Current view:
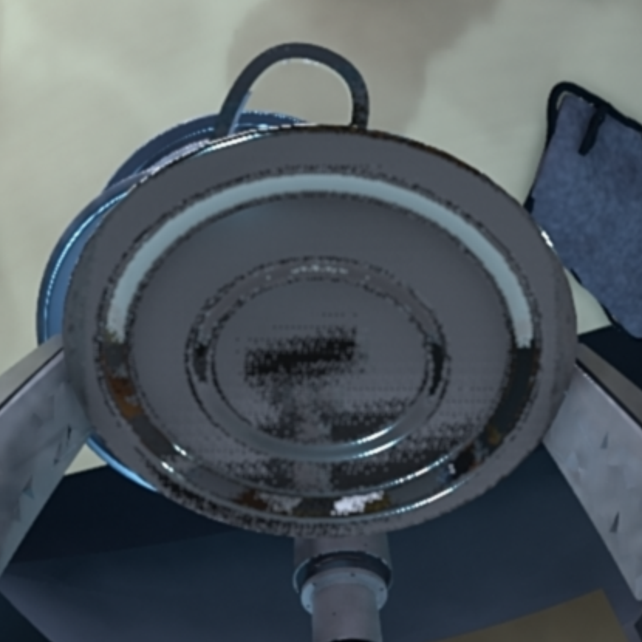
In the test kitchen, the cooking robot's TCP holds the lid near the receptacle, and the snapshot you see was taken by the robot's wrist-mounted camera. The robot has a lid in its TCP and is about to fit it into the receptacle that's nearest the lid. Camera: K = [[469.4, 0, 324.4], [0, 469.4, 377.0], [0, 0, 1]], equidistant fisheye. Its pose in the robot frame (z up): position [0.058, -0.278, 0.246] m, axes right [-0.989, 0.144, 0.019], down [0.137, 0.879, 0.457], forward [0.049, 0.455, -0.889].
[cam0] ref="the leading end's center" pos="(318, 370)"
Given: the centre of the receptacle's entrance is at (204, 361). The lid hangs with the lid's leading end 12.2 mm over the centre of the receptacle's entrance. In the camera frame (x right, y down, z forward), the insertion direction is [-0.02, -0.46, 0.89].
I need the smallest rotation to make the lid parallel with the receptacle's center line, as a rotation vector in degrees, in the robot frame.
[13, -3, 0]

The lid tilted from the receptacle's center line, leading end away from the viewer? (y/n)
No

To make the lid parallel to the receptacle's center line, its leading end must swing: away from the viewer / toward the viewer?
Away

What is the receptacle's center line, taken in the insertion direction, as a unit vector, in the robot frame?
[0.00, 0.00, -1.00]

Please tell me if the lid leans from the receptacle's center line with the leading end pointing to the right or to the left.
Left

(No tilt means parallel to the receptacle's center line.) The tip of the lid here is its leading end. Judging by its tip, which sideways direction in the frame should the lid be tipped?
Right

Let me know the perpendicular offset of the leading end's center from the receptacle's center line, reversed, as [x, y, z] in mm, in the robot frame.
[20.9, 1.1, 0.0]

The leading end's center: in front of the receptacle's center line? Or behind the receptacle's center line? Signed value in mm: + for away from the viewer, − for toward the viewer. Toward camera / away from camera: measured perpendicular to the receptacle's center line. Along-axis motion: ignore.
-9.8

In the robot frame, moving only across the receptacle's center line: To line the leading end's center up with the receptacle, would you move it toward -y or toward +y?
+y
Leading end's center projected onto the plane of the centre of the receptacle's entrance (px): (318, 338)
